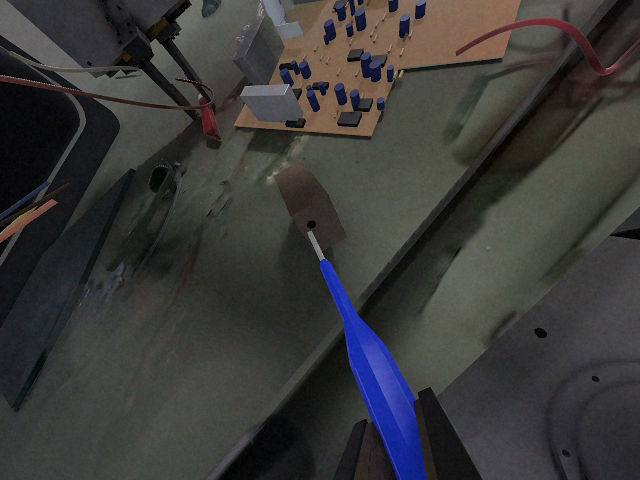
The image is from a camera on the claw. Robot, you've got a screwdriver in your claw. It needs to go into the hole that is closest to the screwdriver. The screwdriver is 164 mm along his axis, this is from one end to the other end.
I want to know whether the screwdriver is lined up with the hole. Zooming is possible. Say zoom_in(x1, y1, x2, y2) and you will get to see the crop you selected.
zoom_in(250, 160, 350, 260)
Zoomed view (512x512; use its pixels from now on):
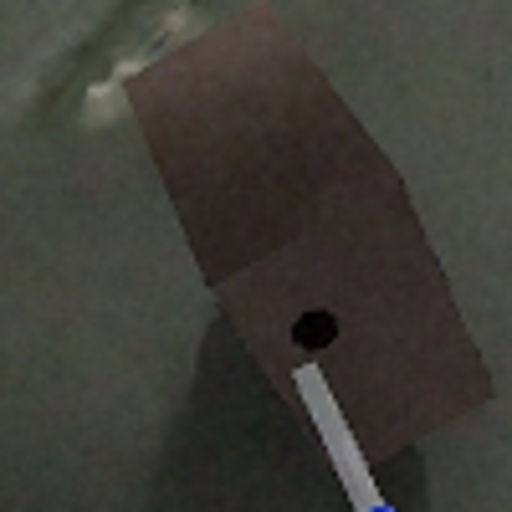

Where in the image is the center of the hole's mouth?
(315,330)

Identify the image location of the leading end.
(303,366)

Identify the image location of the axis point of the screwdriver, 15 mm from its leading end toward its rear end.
(341,446)

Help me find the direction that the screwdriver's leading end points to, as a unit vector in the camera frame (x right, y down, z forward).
[-0.32, -0.62, 0.72]

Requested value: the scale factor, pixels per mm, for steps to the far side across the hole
6.1

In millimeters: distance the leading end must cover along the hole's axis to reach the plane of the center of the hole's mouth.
6.8 mm

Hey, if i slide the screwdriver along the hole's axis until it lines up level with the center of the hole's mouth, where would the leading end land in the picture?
(287,334)

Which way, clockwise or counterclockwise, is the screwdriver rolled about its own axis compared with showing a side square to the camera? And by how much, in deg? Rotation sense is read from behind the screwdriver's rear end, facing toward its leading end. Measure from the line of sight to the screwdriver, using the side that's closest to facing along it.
Can't tell exactly from this view: somewhere between 3° clockwise and 29° counterclockwise. A closer look or another angle would help.

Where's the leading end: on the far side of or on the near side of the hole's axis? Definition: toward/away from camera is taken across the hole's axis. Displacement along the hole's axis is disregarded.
Near side

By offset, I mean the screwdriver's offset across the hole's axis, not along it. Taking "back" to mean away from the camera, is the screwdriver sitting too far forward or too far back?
too far forward

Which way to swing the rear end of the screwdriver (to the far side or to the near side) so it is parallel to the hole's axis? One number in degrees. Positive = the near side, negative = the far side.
0
